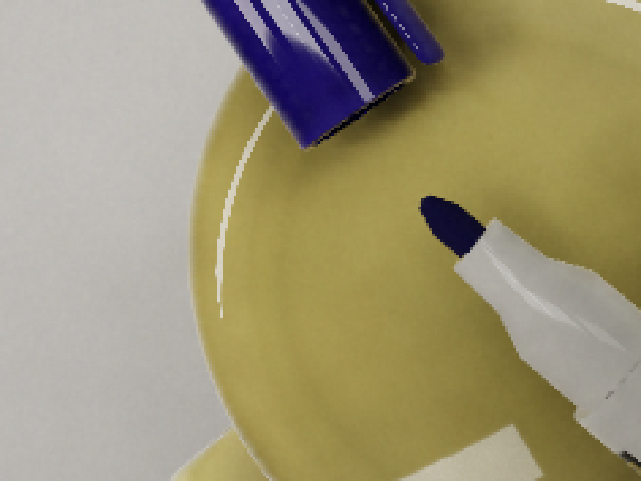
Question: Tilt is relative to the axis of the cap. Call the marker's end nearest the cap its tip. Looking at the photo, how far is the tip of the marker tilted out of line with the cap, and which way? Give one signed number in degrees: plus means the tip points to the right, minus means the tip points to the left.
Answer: -14.7°
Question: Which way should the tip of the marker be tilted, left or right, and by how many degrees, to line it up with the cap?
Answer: Right, 14.7 degrees
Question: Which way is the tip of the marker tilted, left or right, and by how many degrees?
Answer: Left, 14.7 degrees
